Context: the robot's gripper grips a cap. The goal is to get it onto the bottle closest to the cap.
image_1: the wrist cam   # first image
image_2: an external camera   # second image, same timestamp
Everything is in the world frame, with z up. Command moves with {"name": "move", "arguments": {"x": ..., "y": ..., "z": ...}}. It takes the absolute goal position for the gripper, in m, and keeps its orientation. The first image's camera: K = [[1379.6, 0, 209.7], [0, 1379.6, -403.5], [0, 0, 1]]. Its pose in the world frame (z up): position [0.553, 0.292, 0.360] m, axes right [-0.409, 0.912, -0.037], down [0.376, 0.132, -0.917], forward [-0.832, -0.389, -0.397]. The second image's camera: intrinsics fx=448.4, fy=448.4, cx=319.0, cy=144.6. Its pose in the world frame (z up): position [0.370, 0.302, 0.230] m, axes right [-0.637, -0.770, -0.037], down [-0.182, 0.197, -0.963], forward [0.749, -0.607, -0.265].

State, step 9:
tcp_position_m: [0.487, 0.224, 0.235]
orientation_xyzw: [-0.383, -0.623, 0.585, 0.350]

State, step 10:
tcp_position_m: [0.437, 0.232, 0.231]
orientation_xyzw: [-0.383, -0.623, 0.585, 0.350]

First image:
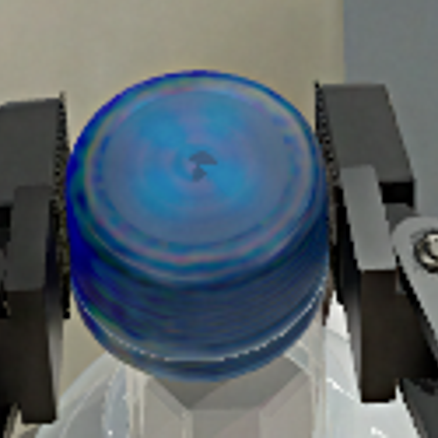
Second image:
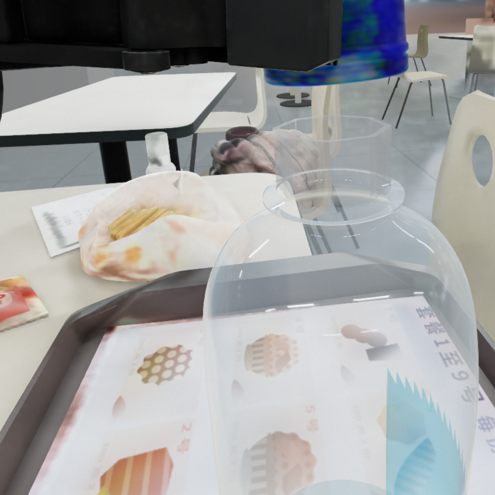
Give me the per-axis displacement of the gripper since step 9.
[-0.050, 0.008, -0.004]
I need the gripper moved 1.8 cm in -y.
{"name": "move", "arguments": {"x": 0.437, "y": 0.214, "z": 0.231}}
